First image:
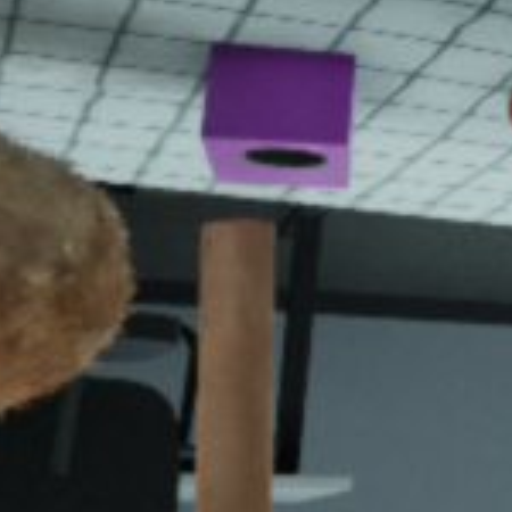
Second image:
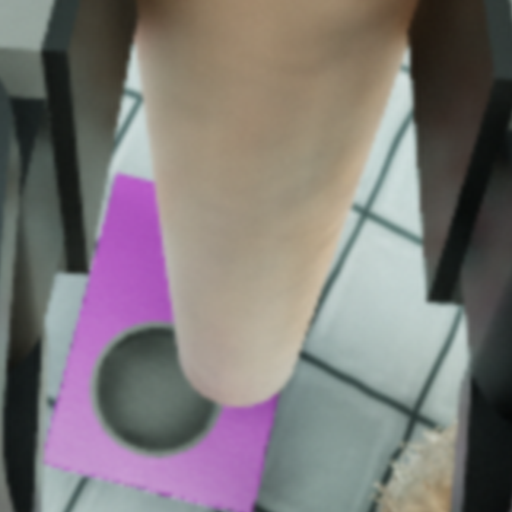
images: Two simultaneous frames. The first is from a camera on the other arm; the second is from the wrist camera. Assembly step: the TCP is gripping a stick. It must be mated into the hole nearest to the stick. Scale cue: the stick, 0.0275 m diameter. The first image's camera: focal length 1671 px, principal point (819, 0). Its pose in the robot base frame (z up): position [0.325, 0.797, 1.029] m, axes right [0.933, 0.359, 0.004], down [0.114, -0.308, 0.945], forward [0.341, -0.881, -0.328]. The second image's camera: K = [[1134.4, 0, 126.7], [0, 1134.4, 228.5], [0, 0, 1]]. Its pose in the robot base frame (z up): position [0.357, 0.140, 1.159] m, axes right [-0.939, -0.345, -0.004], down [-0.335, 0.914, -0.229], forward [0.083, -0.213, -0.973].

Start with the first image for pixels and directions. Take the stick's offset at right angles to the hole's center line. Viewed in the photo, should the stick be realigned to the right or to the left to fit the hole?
Right
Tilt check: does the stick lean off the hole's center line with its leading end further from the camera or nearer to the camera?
nearer
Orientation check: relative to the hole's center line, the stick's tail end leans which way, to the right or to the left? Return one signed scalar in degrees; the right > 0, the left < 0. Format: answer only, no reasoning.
5.1
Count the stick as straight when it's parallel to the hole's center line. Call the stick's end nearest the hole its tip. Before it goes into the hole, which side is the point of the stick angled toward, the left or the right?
It's angled toward the left.
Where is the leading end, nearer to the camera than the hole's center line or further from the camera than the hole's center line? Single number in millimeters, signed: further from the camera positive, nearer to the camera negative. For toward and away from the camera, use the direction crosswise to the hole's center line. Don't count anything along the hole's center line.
12.1
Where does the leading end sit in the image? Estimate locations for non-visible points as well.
(238, 223)
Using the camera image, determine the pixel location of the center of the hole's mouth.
(285, 157)
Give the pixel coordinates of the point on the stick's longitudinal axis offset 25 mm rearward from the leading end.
(237, 287)
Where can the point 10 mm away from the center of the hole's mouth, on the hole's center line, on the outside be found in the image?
(283, 182)
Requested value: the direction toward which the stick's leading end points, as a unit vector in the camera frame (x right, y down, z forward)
[-0.07, -0.97, 0.25]
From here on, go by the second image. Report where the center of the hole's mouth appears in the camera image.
(157, 388)
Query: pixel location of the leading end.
(237, 349)
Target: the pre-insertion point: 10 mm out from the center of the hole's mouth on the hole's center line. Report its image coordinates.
(158, 384)
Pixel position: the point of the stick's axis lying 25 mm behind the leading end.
(239, 325)
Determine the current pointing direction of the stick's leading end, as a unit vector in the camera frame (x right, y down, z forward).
[0.07, 0.31, 0.95]
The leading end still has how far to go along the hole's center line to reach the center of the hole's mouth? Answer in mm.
25.3 mm
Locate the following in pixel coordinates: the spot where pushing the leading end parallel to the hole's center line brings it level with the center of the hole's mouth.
(228, 361)
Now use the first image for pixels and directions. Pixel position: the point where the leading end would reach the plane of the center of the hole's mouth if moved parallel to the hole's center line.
(245, 161)
